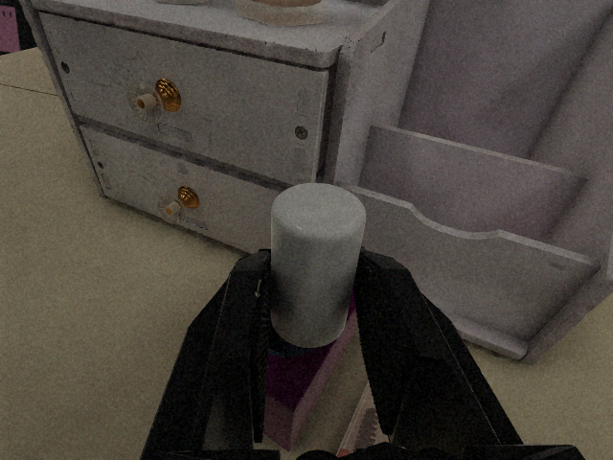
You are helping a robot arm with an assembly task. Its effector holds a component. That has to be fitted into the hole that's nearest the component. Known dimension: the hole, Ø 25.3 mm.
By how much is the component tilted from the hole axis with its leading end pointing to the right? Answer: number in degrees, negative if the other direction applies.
+0.8
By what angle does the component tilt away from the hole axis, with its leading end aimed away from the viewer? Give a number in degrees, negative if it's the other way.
-3.0
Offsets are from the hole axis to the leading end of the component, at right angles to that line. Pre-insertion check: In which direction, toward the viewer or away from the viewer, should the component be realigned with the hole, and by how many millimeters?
Away from the viewer, 7.9 mm
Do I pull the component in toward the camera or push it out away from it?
Push it out away from the camera, 7.9 mm.
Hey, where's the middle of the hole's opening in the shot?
[287, 320]
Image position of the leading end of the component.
[308, 314]
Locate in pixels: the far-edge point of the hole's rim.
[290, 293]
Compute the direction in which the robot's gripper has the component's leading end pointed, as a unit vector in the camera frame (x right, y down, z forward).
[-0.06, 0.78, 0.62]
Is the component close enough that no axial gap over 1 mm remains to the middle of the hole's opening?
no
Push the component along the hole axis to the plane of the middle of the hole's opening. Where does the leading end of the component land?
[305, 341]
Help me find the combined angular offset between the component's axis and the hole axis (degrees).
3.1
